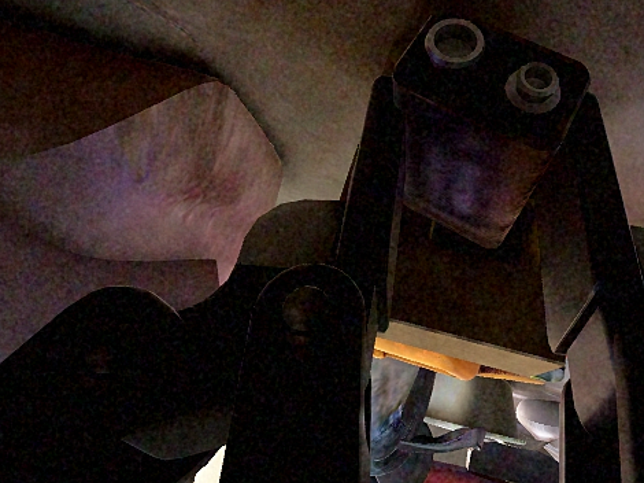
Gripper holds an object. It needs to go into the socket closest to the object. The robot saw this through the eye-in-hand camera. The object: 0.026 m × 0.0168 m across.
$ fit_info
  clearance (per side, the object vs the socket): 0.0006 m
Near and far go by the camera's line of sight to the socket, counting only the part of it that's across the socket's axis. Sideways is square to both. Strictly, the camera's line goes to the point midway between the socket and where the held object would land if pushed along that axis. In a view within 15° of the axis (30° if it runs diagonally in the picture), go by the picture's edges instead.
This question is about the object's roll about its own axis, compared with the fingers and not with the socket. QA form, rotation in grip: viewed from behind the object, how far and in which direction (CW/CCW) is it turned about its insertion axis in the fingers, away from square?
24° CW
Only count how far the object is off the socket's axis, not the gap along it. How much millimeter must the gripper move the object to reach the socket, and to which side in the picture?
9 mm to the right
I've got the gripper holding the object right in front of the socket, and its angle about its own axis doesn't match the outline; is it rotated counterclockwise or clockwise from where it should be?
It's rotated 15° clockwise from where it should be.
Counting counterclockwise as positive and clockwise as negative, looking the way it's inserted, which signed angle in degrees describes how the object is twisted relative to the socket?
-15°
